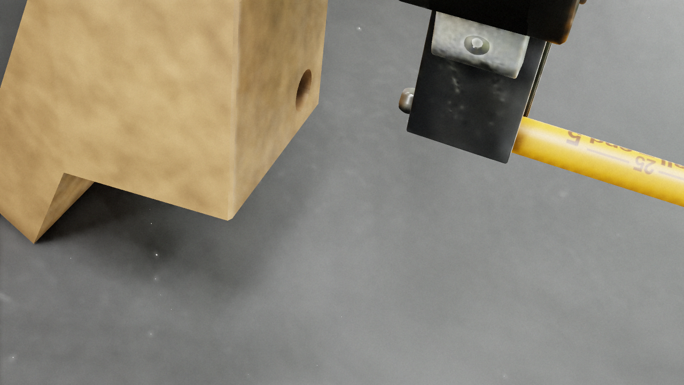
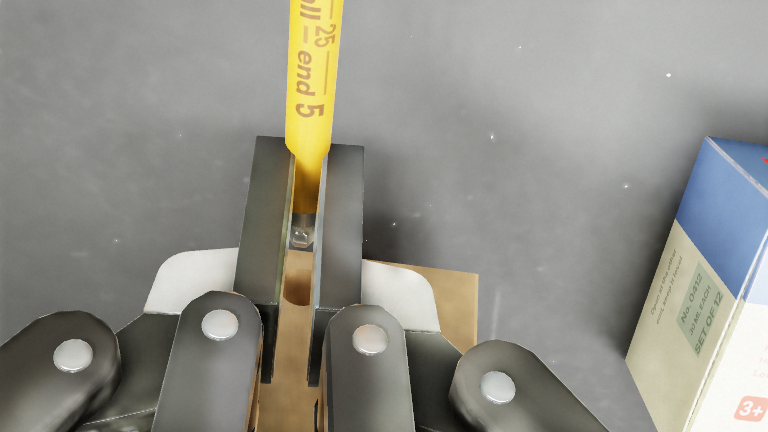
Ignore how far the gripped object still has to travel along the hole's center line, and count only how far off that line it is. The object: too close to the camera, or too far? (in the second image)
Too close
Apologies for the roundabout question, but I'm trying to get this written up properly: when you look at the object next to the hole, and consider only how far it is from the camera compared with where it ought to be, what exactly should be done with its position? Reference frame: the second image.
Move it farther from the camera
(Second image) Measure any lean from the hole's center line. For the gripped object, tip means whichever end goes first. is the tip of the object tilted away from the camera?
no
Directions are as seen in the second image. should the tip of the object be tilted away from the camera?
yes
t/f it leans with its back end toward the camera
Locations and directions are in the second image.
false
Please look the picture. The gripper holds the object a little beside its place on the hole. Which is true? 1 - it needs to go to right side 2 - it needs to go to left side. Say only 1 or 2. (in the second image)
1
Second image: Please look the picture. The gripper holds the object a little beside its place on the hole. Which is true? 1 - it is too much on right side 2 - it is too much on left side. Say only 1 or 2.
2
